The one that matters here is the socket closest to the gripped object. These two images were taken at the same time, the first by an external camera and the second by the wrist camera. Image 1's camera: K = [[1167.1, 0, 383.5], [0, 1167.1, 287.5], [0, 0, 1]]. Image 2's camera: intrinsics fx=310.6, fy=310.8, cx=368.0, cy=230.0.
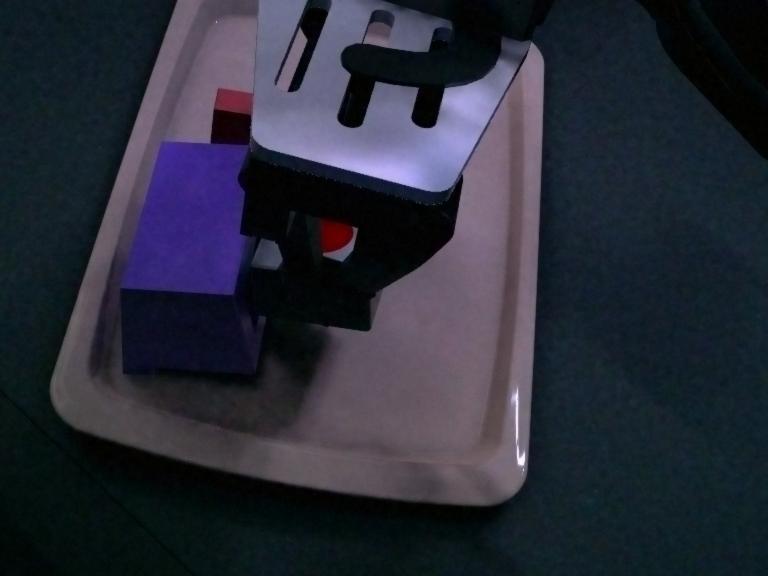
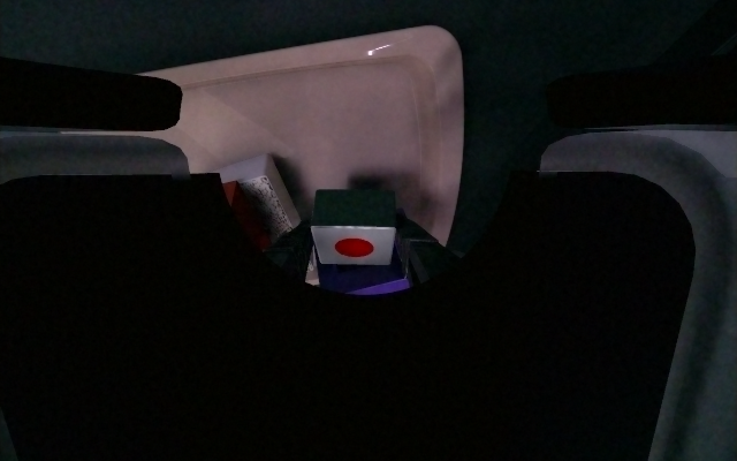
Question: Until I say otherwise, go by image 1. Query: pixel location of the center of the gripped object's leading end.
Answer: (267, 252)

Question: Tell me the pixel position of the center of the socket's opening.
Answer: (260, 264)

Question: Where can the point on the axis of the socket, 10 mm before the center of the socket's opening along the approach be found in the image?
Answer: (292, 265)

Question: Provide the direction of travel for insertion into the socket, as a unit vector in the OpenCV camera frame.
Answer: [-0.99, -0.06, 0.10]

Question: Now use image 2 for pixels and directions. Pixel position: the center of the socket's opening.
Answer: (365, 248)

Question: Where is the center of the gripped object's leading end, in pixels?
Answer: (356, 248)

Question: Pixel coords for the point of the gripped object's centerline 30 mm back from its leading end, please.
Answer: (353, 215)

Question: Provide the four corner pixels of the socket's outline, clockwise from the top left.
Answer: (328, 239), (394, 224), (405, 257), (334, 274)

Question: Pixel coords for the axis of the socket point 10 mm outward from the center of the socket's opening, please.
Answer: (364, 238)

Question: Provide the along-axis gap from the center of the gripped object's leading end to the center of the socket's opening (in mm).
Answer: 1.3 mm

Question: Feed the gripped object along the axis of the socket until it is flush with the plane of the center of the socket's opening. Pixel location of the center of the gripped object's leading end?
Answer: (356, 249)

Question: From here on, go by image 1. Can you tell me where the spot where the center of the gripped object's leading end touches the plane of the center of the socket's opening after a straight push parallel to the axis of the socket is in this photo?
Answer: (263, 251)

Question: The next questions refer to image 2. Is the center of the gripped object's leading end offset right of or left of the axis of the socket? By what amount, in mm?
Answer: left, 5.0 mm

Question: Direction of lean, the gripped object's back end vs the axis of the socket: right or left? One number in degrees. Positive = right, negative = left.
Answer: 4

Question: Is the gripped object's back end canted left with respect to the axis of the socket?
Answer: no

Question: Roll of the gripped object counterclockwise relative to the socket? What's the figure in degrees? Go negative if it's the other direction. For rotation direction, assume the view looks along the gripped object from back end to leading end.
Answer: -14

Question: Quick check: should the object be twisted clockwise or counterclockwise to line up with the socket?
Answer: counterclockwise

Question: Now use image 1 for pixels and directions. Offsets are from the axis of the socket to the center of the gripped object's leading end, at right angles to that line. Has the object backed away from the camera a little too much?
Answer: Yes

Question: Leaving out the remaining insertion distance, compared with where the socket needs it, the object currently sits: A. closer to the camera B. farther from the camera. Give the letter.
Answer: B

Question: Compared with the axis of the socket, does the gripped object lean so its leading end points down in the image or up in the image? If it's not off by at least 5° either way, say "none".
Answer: none

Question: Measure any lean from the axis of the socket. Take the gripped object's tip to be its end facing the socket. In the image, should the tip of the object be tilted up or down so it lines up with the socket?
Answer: down
